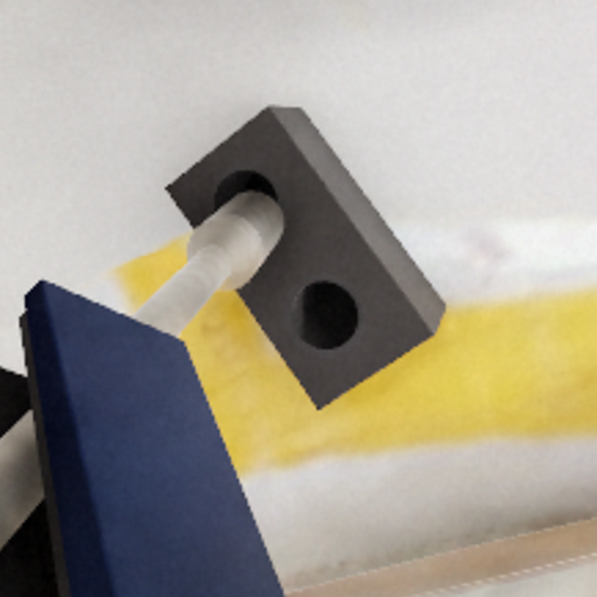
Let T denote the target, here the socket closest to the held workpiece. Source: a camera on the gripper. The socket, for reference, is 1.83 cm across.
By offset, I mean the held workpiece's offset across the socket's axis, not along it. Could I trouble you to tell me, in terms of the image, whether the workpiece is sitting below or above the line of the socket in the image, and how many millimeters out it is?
Below, 5.3 mm

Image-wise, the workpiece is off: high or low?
Low

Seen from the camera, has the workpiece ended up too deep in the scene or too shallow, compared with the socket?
Too shallow

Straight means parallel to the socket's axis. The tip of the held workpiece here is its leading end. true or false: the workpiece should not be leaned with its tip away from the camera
true

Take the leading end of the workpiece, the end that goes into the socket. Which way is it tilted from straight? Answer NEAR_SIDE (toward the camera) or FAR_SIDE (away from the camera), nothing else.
FAR_SIDE

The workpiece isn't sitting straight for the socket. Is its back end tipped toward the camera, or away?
Toward

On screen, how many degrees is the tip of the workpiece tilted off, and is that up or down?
8°, up
